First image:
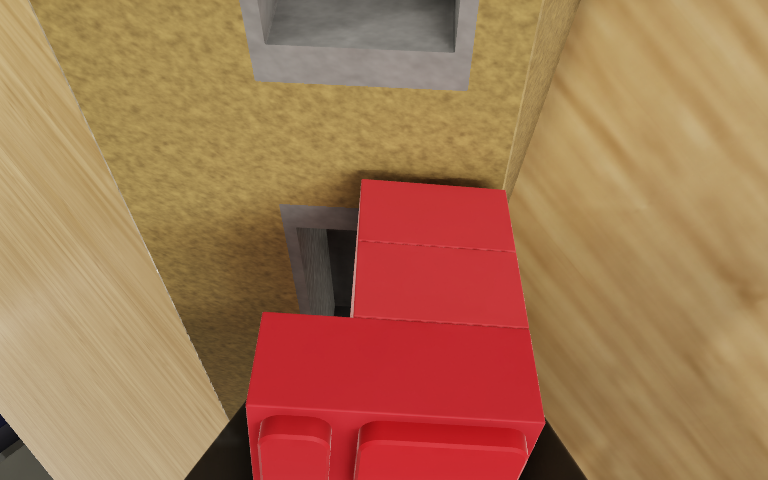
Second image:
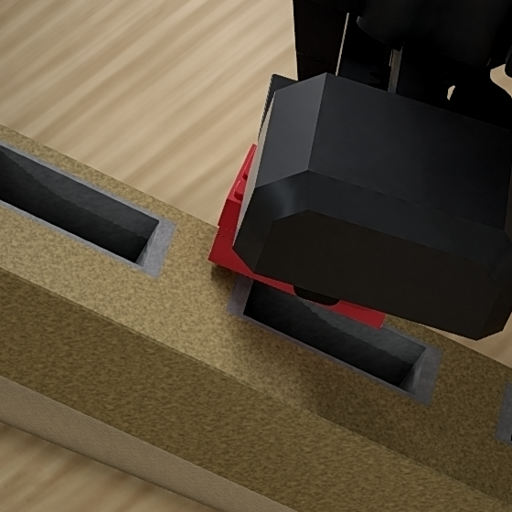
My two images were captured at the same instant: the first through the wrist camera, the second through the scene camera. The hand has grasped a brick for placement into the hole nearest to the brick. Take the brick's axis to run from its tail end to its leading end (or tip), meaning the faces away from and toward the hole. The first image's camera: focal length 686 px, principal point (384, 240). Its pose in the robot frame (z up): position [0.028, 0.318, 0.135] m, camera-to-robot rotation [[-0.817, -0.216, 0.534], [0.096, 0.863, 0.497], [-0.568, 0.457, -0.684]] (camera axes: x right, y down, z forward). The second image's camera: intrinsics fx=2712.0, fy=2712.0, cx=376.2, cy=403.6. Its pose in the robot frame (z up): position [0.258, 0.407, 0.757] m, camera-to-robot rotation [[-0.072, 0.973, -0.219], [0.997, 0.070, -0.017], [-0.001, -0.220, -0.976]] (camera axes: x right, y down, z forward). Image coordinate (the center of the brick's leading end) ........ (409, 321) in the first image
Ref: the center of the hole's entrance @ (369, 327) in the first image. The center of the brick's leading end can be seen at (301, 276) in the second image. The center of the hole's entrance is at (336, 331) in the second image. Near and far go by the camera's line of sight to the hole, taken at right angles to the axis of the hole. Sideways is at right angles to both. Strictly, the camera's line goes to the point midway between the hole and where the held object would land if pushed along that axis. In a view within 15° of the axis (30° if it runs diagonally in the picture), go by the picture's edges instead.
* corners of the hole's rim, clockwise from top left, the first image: (296, 227), (436, 235), (420, 396), (323, 390)
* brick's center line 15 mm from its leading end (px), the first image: (410, 421)
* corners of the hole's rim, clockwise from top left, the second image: (257, 267), (426, 347), (414, 395), (242, 314)
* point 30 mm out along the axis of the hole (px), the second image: (384, 261)
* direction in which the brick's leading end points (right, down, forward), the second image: [-0.29, 0.67, 0.69]
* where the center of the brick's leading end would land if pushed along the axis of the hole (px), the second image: (291, 291)
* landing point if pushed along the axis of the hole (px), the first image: (411, 279)

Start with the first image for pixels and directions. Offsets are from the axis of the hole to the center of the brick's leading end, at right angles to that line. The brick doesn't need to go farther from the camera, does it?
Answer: Yes, it does.

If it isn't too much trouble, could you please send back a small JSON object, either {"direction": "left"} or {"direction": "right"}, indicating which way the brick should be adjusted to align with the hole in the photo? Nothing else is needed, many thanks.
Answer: {"direction": "left"}

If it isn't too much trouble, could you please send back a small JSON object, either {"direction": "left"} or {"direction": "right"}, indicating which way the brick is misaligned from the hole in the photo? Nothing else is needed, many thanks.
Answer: {"direction": "right"}

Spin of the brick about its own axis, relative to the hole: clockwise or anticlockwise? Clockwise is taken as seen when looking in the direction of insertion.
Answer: clockwise

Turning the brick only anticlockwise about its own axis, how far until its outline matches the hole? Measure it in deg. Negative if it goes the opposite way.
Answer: 5

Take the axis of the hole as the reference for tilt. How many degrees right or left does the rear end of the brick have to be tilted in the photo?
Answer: 3° left.

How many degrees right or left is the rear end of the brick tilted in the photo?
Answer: 3° right.

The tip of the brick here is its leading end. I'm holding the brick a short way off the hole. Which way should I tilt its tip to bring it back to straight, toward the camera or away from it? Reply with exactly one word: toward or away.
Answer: toward

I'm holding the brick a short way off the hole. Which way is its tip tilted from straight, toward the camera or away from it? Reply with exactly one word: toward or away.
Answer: away

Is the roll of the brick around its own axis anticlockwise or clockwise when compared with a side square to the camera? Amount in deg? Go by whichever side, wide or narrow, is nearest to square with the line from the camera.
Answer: clockwise, 7°

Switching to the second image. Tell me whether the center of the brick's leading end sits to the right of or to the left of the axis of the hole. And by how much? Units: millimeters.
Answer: left, 15.5 mm
